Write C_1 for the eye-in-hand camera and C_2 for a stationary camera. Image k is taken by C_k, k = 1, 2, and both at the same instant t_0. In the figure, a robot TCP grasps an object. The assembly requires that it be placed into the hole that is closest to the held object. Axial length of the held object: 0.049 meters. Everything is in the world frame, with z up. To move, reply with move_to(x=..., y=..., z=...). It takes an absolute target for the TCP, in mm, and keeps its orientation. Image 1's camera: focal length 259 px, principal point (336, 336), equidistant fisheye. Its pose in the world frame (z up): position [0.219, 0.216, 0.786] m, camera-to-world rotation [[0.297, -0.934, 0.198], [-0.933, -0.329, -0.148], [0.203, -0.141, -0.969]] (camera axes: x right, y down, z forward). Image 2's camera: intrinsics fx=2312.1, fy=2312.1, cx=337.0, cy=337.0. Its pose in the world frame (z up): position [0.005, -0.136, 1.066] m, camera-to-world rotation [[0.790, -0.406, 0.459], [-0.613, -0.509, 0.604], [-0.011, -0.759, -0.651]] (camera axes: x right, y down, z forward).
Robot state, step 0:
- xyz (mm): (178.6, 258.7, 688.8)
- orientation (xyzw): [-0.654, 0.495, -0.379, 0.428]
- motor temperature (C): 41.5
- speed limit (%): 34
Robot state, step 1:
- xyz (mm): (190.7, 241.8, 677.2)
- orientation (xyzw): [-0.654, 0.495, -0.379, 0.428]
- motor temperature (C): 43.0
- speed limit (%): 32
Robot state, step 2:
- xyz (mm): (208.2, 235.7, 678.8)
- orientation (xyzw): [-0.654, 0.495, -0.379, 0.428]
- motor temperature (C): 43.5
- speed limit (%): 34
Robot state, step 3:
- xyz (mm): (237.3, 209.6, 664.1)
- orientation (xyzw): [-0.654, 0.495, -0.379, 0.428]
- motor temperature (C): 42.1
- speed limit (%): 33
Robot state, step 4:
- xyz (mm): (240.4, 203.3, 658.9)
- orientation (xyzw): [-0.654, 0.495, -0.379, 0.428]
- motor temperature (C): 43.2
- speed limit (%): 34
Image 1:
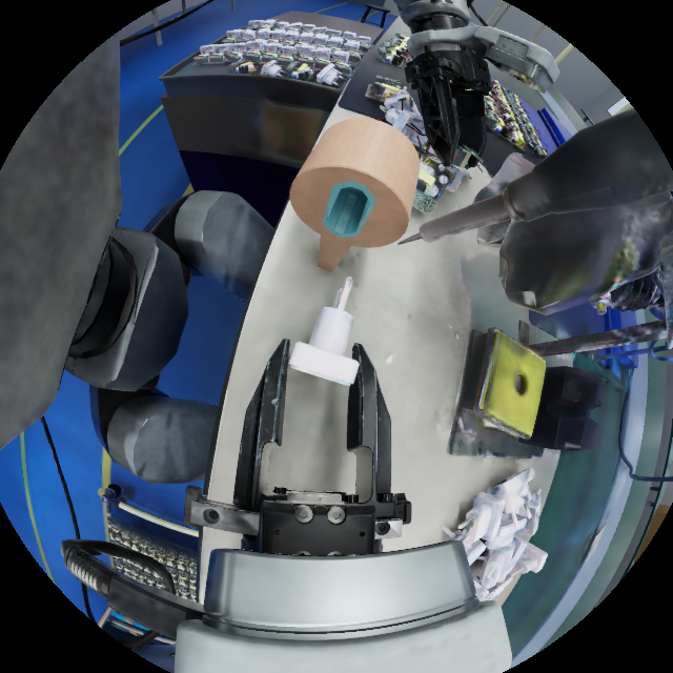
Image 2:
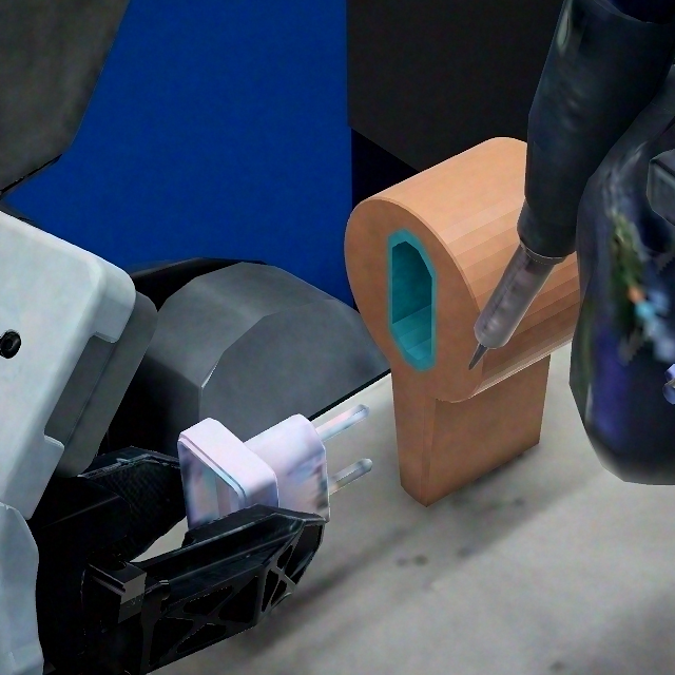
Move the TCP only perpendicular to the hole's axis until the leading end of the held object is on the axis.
move_to(x=240.4, y=216.2, z=682.3)
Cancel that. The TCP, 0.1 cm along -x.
move_to(x=239.4, y=203.3, z=658.9)
